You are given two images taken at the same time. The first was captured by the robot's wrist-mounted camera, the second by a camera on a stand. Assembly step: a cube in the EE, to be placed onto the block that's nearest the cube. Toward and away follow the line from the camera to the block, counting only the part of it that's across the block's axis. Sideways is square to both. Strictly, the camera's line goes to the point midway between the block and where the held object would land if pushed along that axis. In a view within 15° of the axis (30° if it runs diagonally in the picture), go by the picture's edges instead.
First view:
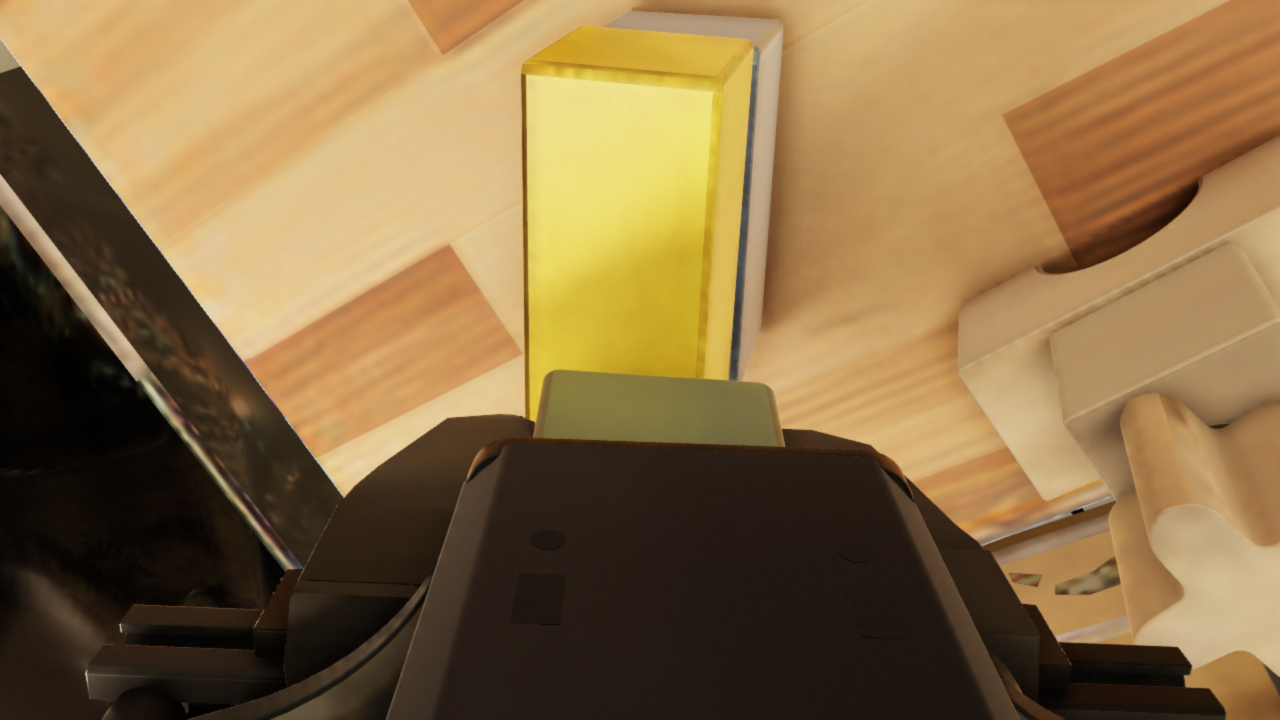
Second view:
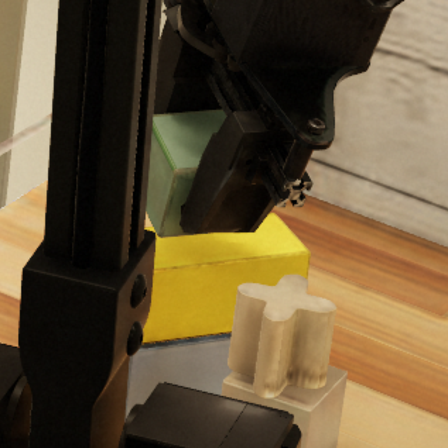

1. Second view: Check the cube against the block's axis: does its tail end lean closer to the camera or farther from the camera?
closer
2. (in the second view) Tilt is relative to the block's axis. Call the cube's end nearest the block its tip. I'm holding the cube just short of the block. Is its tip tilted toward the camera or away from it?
Away from the camera.
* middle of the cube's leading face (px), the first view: (650, 467)
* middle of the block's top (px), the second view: (211, 240)
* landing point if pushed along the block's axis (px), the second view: (178, 263)
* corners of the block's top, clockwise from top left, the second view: (110, 229), (275, 210), (312, 251), (145, 271)
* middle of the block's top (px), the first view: (612, 279)
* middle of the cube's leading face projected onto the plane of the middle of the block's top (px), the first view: (685, 395)
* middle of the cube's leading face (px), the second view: (185, 206)
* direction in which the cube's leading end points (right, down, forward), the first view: [0.01, -0.46, 0.89]
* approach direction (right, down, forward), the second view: [-0.09, 0.88, 0.46]
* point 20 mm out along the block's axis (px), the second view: (218, 187)
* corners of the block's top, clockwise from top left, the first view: (515, 61), (722, 79), (697, 470), (522, 441)
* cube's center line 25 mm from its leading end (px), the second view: (200, 148)
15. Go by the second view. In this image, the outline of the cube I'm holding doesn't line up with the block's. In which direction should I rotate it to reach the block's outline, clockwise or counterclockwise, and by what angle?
Counterclockwise, 2°.
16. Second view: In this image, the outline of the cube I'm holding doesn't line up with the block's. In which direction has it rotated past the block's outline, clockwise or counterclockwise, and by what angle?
Clockwise, 2°.
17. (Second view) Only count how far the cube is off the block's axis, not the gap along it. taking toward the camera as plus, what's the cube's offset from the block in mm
+18.4 mm
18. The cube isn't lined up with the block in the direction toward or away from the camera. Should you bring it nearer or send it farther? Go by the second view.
Farther
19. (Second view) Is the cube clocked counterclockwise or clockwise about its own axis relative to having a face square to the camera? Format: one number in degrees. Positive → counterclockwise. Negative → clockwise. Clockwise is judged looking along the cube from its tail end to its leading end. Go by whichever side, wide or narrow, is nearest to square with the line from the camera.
30
